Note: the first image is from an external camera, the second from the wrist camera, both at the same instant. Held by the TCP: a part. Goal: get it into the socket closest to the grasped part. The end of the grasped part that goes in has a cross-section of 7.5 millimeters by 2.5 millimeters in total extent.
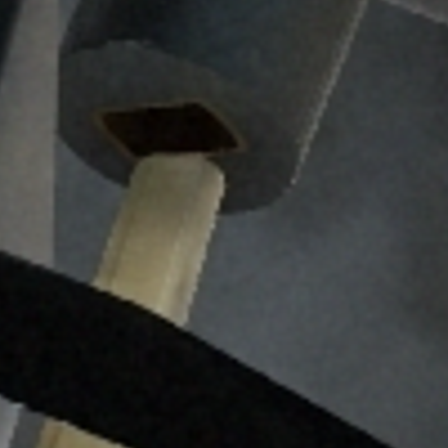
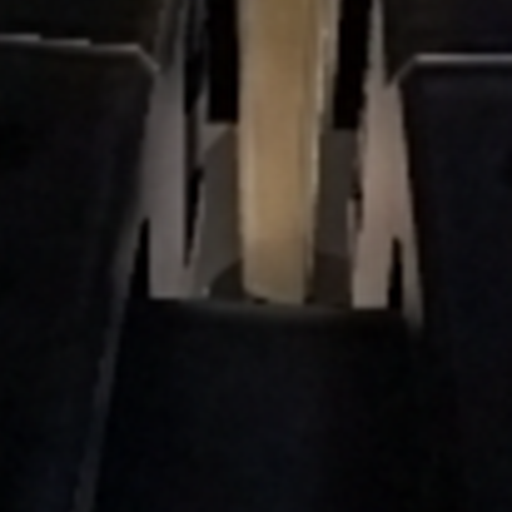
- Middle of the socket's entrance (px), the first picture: (169, 131)
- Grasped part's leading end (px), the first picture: (184, 163)
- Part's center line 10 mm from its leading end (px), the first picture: (150, 264)
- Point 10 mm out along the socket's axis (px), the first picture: (127, 232)
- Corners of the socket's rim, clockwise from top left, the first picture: (95, 113), (206, 102), (243, 148), (132, 159)
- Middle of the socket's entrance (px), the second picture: (300, 319)
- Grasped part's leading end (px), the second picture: (275, 294)
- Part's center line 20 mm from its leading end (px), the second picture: (280, 151)
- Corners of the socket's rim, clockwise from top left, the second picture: (250, 294), (353, 304), (351, 345), (247, 335)
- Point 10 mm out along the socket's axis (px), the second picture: (311, 253)
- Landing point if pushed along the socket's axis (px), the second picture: (271, 317)
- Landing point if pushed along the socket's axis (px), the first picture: (199, 127)
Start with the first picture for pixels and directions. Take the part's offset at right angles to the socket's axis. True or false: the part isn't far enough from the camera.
True
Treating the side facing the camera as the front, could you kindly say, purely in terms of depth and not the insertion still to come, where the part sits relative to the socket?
In front of it
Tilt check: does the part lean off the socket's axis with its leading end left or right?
Left
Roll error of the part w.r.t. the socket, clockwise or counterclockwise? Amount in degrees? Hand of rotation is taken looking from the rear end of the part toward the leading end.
16 degrees clockwise
